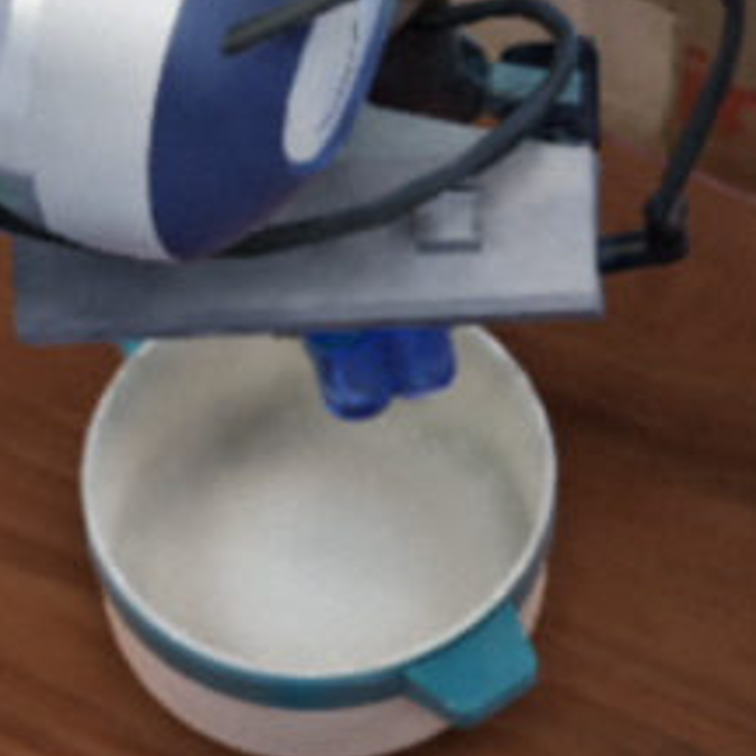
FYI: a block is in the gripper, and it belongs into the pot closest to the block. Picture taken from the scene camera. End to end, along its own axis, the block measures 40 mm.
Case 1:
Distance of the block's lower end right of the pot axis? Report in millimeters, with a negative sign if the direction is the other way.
18.1
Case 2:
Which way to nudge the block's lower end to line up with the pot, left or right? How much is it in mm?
18.1 mm left
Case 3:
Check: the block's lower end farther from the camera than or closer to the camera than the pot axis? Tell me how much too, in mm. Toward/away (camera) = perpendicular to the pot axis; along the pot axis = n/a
23.8 mm farther
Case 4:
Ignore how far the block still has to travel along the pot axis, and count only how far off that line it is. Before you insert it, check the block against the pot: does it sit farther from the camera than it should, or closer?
Farther
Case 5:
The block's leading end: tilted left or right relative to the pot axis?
Right
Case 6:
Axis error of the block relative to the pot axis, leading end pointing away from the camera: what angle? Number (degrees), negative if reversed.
3.6
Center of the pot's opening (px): (317, 469)
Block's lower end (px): (378, 351)
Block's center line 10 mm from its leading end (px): (374, 333)
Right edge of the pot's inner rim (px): (544, 455)
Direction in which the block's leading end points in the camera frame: [0.15, 0.42, 0.90]
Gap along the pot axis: 18.6 mm
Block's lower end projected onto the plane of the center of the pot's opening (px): (380, 388)
